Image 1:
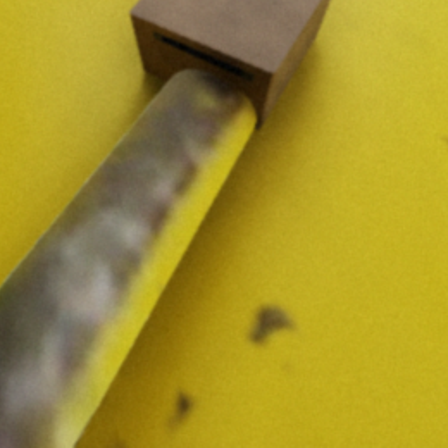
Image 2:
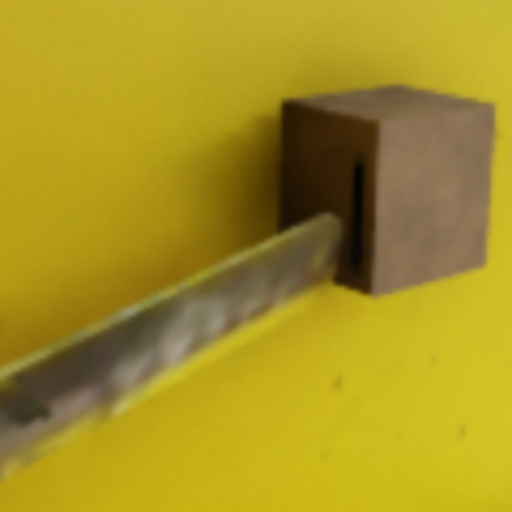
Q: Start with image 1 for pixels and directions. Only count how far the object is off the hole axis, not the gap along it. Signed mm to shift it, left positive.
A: 7 mm

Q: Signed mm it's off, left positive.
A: -7 mm

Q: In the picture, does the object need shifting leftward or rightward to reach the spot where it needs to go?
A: It needs shifting leftward.

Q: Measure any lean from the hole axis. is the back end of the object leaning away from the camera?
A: no

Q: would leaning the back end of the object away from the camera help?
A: yes

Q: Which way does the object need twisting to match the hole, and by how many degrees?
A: Counterclockwise, 11.1°

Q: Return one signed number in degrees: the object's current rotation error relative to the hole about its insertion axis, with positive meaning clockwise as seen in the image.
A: 11.1
